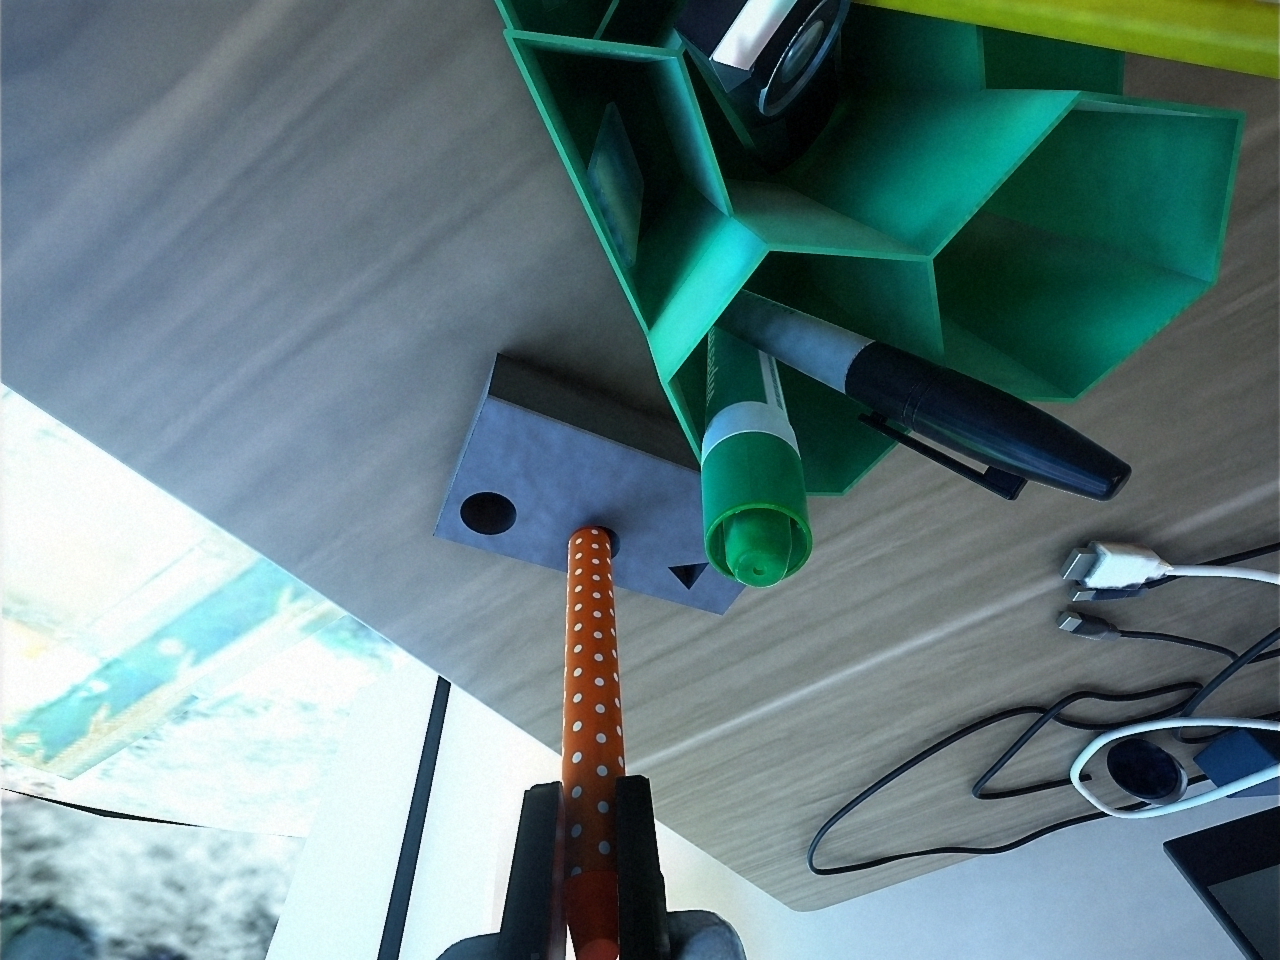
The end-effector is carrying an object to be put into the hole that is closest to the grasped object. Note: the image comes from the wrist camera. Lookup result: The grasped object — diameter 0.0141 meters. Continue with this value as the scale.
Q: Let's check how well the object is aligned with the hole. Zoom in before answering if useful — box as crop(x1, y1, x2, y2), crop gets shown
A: crop(500, 480, 690, 670)
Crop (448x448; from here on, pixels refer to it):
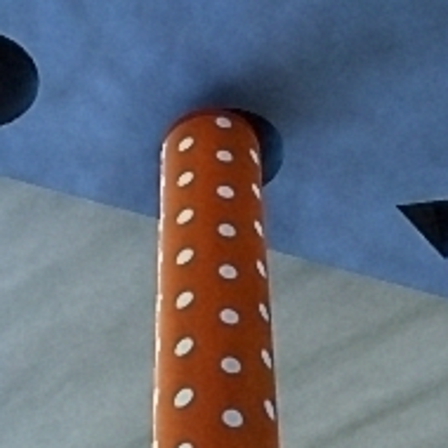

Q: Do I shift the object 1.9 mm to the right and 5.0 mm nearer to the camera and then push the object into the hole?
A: No. That move goes the wrong way. Swing the object's back end 4° further from the camera, pivoting on its leading end. Move the object 1.9 mm to the right and 5.0 mm further from the camera. Then slide it straight in.

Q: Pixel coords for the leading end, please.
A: (210, 144)

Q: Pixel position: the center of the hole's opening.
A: (224, 154)

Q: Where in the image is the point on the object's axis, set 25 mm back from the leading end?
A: (212, 262)

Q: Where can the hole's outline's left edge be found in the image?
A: (163, 158)

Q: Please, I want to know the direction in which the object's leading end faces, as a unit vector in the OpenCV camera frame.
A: [-0.08, -0.53, 0.85]

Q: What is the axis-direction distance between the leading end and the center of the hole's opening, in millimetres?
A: 3.2

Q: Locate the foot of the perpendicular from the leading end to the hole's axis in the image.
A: (225, 169)
